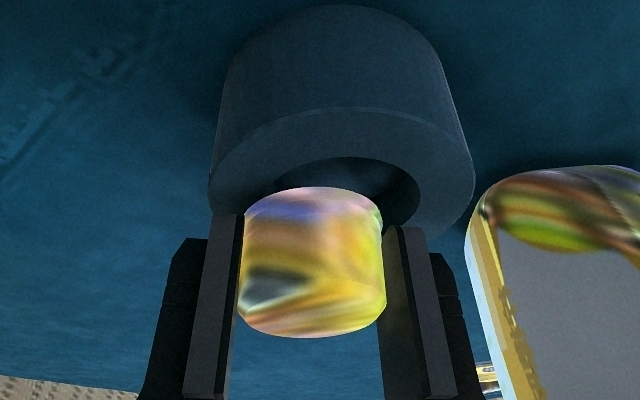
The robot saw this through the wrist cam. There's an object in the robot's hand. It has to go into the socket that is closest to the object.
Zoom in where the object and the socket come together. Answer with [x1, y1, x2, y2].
[80, 20, 460, 400]
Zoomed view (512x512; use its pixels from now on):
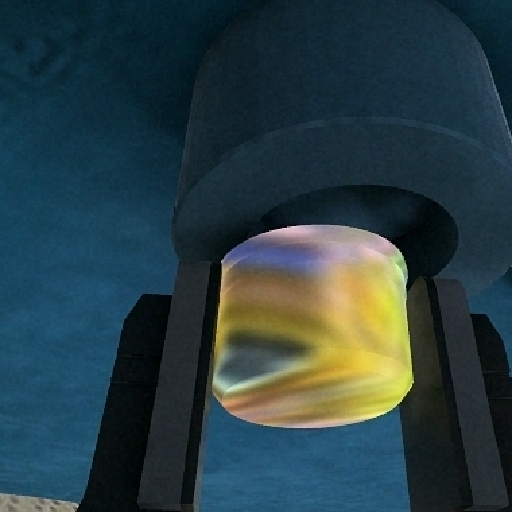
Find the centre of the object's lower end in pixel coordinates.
(312, 277)
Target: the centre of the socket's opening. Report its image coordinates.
(351, 252)
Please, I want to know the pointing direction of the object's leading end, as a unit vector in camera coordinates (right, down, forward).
[-0.03, -0.82, 0.57]
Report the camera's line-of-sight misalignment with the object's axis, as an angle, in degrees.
59
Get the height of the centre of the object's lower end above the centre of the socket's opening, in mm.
3.8
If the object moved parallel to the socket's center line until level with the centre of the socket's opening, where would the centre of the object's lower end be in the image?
(311, 260)
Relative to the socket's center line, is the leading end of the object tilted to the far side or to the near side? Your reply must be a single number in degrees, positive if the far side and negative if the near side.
-1
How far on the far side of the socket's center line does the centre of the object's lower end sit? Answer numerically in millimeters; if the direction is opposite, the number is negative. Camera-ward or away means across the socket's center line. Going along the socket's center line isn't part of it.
+2.0
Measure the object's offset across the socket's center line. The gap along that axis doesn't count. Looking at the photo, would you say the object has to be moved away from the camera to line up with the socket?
No
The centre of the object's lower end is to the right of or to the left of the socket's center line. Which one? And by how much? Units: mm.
7.6 mm left
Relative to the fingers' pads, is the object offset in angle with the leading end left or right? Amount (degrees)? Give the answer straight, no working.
1° left
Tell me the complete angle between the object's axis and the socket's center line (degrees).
1
